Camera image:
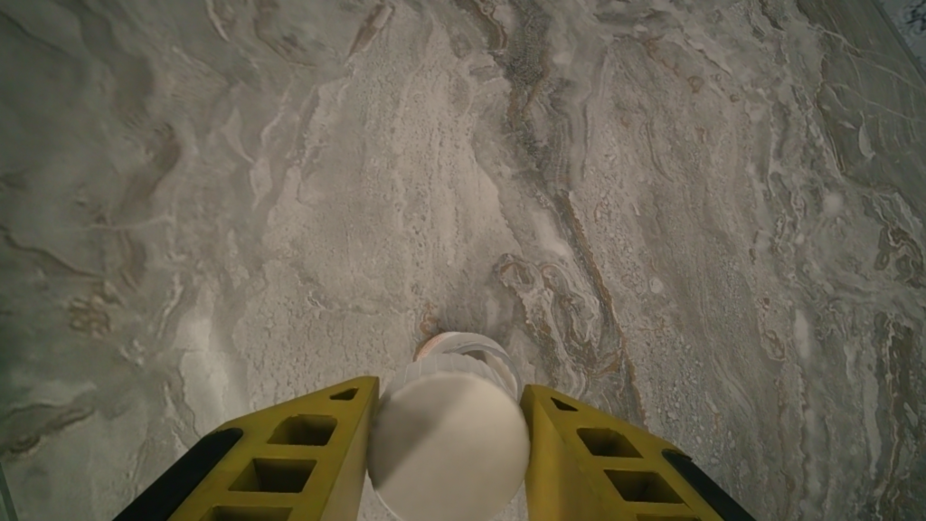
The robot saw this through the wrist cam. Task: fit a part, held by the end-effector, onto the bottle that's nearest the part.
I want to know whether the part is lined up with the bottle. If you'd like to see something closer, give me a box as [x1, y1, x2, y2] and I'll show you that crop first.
[330, 251, 600, 521]
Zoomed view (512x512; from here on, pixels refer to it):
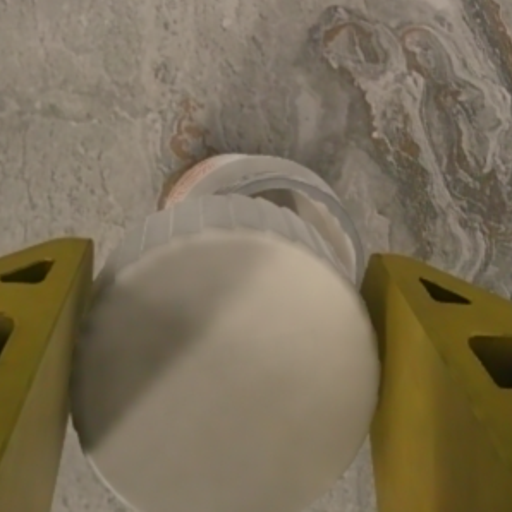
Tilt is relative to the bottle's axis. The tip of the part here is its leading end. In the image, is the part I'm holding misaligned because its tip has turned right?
Yes
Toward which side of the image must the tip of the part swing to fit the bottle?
Left
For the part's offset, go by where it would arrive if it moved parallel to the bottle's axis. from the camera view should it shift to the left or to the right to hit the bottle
to the right
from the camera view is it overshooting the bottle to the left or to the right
to the left
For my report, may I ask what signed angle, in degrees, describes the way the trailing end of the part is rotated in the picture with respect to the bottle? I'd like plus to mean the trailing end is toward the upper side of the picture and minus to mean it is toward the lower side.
-11°
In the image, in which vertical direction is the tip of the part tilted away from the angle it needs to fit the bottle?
Up
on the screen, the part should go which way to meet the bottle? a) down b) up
b
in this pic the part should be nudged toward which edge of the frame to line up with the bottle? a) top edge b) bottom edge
a
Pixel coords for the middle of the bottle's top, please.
[279, 269]
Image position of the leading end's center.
[222, 329]
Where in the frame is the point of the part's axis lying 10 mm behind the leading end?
[225, 362]
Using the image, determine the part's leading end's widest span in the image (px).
278
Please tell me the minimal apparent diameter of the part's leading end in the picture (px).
265
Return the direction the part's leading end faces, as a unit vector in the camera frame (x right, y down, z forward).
[-0.09, -0.01, 1.00]
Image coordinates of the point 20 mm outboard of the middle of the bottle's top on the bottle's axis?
[302, 290]
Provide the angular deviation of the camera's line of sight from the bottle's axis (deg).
14
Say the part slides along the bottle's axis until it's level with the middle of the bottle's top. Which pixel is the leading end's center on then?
[205, 289]
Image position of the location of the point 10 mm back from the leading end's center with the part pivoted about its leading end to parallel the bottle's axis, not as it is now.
[230, 348]
